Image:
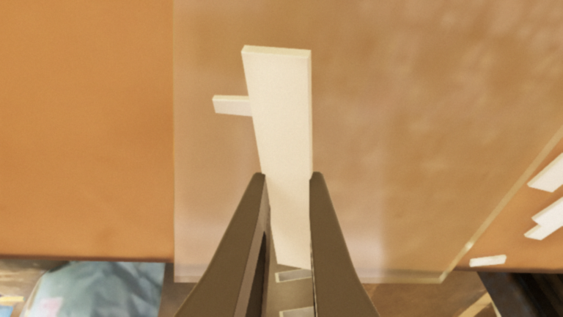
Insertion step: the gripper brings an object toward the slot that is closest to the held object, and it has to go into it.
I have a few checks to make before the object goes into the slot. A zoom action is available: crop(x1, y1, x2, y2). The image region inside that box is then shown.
crop(230, 167, 380, 317)
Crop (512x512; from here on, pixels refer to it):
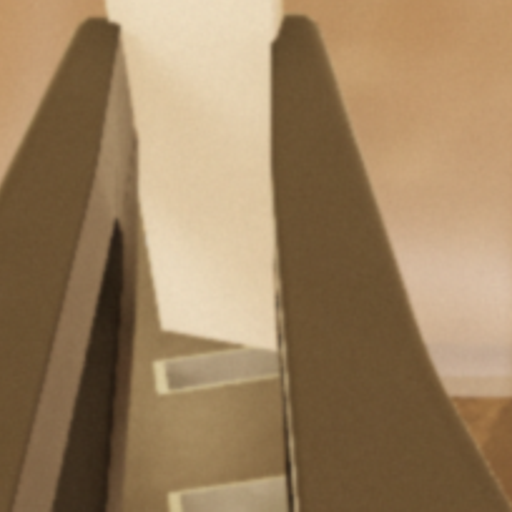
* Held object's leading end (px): x=223, y=330
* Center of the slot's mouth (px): x=231, y=366
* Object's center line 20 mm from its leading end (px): x=211, y=228
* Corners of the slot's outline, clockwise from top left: x=163, y=362, x=293, y=342, x=299, y=371, x=167, y=391
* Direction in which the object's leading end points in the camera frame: [0.08, 0.68, 0.73]
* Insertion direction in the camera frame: [0.09, 0.75, 0.66]
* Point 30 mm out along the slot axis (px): x=210, y=183
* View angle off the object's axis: 27°
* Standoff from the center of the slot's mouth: 2.5 mm
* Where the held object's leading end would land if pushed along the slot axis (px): x=224, y=343
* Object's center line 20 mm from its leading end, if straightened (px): x=209, y=211
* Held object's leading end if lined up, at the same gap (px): x=229, y=353

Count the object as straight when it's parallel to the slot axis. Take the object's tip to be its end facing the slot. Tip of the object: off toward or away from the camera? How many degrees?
Away, 6°

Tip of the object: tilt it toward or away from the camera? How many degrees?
Toward, 6°

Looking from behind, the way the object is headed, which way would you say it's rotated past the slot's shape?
Clockwise.

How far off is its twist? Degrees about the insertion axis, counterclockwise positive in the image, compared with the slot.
-21

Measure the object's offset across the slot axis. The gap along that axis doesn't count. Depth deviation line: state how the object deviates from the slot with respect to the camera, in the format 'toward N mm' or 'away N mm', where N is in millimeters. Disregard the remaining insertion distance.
away 2.8 mm

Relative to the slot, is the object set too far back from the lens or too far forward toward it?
Too far back from the lens, 2.8 mm.

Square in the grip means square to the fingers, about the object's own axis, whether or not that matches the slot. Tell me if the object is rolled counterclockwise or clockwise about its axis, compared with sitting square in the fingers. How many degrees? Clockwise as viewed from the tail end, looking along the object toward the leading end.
11° clockwise
